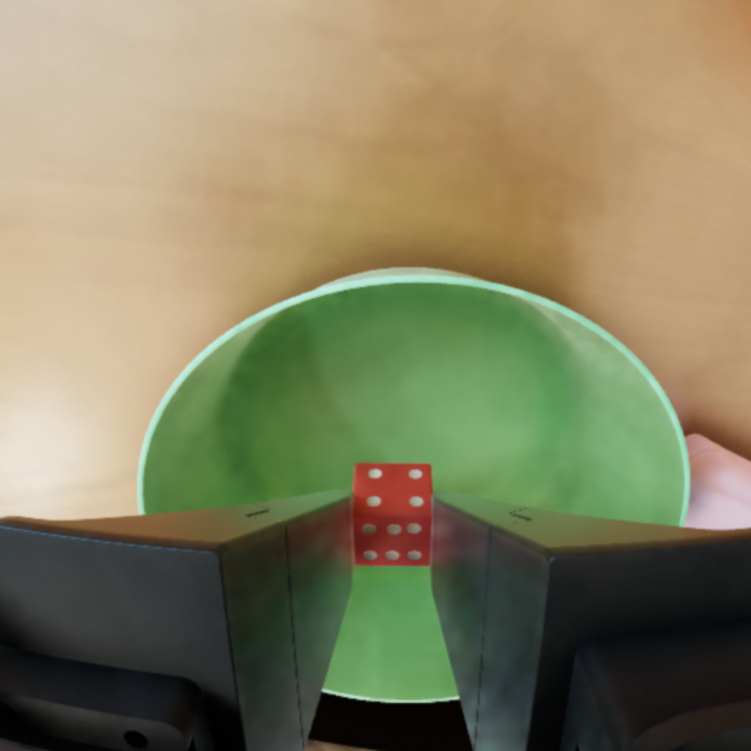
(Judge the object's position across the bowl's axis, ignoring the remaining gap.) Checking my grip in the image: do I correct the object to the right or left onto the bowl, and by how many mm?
Right, 4 mm
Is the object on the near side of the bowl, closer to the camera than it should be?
Yes
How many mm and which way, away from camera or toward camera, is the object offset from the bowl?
16 mm toward the camera.
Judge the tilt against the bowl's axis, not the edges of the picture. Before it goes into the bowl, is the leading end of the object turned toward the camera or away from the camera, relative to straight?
toward
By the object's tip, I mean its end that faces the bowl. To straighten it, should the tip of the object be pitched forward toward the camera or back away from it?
The tip should be pitched back away from the camera.
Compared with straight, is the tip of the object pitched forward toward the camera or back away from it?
The tip is pitched forward toward the camera.
